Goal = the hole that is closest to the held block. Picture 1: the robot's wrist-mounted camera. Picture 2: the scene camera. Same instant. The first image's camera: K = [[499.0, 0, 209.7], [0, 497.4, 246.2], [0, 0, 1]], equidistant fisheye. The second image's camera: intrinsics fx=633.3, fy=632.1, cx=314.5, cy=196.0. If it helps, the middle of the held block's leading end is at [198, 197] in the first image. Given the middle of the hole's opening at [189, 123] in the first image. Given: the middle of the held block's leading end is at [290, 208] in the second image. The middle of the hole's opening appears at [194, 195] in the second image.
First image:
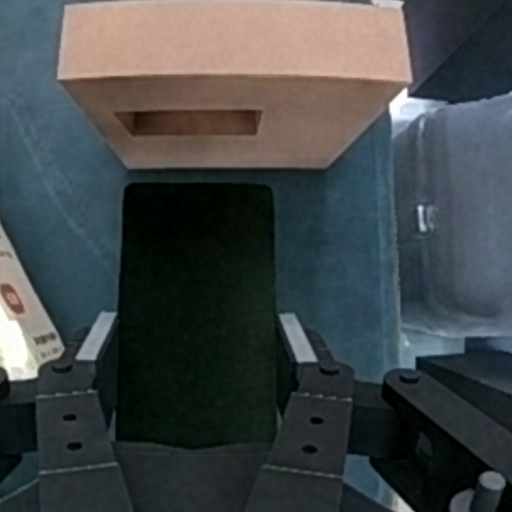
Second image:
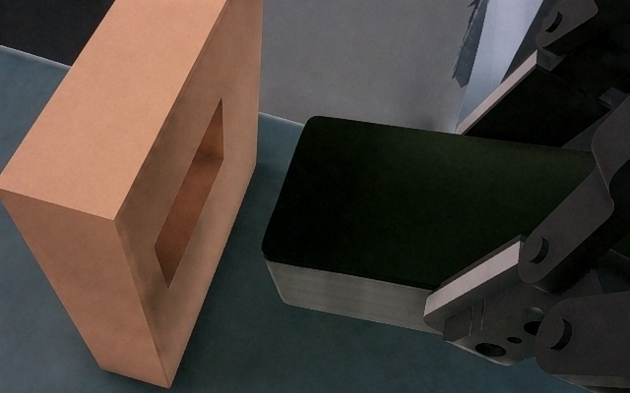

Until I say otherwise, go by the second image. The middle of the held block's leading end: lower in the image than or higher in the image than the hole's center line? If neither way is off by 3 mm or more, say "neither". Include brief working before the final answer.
Leading end at [290, 208], hole at [194, 195]
Gap along the axis ≈ 27.3 mm
Pushed straight in, it lands at [197, 183]
Its miss has a component of 12.9 px toward the top of the picture
Scale that way ≈ 3.52 px/mm
Offset = 12.9 / 3.52 = 3.7 mm
So: Higher
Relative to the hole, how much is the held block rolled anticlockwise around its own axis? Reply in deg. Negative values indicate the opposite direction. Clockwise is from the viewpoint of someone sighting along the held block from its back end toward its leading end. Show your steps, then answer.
Across its leading end, its midline runs from [264, 278] to [311, 148]
Matched to the hole, that would run from [265, 281] to [311, 145]
So it's rolled about 3° clockwise
So: -3
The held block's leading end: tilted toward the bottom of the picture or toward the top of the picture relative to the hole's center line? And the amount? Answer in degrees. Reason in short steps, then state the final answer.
Leading end at [290, 208]
50 mm back along its center line: [470, 238]
If it were straight, that would be at [462, 256]
The difference has a component of 18.4 px toward the top of the picture
At about 3.68 px/mm, that's 18.4 / 3.68 = 5.0 mm
Its back end leans asin(5.0 / 50) = 6° that way, so its leading end points toward the bottom of the picture
So: Down, 6°
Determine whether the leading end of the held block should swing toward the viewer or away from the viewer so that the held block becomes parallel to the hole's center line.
Toward
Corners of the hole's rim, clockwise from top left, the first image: [112, 111], [263, 109], [256, 135], [128, 136]
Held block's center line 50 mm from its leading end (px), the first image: [196, 342]
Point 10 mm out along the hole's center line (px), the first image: [189, 150]
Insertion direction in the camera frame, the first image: [0.00, -1.00, 0.06]
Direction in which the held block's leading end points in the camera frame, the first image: [0.01, -0.96, 0.26]
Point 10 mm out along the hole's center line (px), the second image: [227, 204]
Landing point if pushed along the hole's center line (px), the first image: [198, 122]
